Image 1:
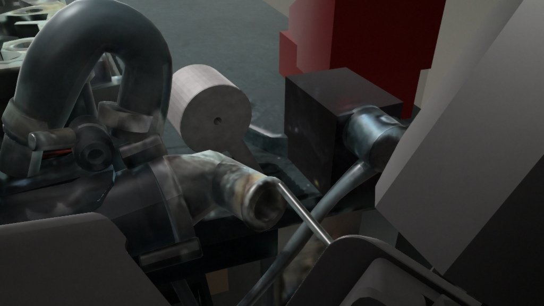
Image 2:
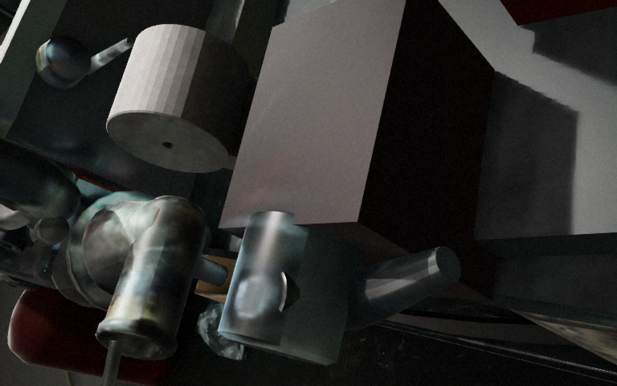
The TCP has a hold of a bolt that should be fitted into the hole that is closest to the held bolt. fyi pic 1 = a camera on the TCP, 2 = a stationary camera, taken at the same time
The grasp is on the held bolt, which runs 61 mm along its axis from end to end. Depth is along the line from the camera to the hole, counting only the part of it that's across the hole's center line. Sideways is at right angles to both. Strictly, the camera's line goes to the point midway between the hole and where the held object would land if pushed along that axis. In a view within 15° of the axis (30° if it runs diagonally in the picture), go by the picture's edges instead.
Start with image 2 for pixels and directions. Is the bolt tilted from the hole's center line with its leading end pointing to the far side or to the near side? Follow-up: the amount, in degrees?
1.9° to the near side
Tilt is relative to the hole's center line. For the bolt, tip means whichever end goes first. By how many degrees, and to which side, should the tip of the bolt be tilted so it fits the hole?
5.5° to the right
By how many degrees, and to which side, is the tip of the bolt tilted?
5.5° to the left
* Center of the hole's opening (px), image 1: (217, 121)
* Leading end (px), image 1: (279, 185)
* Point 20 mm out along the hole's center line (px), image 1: (231, 135)
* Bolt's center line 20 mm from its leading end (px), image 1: (302, 212)
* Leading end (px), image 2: (117, 340)
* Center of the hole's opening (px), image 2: (169, 145)
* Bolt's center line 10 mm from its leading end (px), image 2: (110, 373)
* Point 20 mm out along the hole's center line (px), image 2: (154, 194)
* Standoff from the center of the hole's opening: 72 mm
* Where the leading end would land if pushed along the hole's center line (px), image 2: (173, 146)
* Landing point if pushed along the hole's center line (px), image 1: (219, 122)
